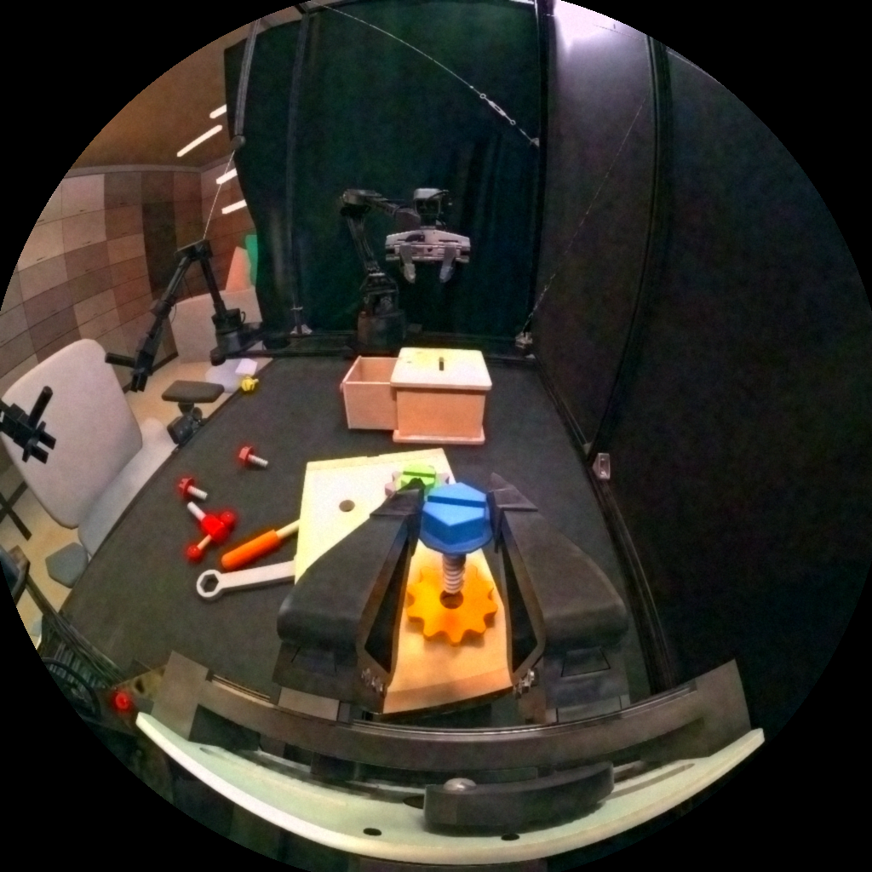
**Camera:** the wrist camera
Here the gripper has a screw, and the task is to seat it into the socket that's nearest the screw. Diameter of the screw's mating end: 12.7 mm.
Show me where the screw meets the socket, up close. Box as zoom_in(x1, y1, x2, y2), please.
zoom_in(410, 510, 530, 630)
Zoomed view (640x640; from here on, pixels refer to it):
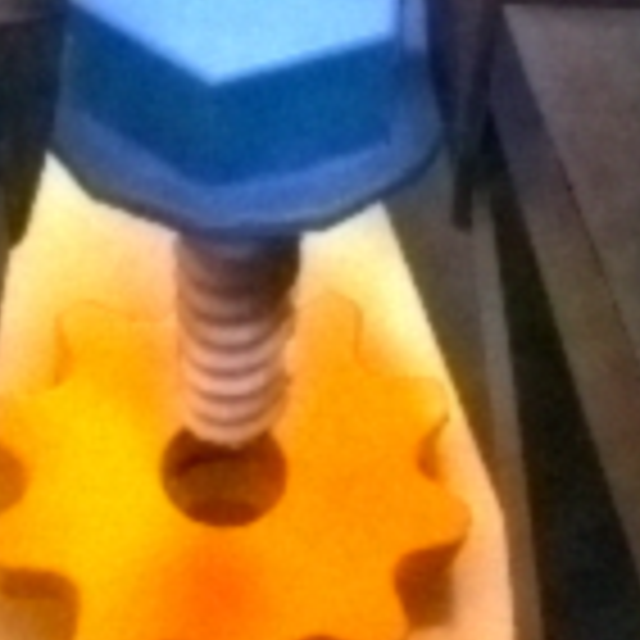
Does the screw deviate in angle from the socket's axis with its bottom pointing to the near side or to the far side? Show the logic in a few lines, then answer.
Bottom at (233, 402)
50 mm back along its center line: (241, 40)
If it were straight, that would be at (283, 103)
The difference has a component of 60.3 px to the far side
At about 10.02 px/mm, that's 60.3 / 10.02 = 6.0 mm
Its tail end leans asin(6.0 / 50) = 7° that way, so its bottom points to the near side
So: near side
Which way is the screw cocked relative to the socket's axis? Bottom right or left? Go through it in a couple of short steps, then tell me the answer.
Bottom at (233, 402)
50 mm back along its center line: (241, 40)
If it were straight, that would be at (283, 103)
The difference has a component of 51.5 px left
At about 12.98 px/mm, that's 51.5 / 12.98 = 4.0 mm
Its tail end leans asin(4.0 / 50) = 5° that way, so its bottom points right
So: right
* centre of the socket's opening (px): (224, 471)
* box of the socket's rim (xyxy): [160, 416, 287, 527]
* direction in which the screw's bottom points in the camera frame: [0.02, 0.88, 0.47]
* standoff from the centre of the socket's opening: 16.7 mm
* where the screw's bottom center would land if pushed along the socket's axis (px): (220, 470)
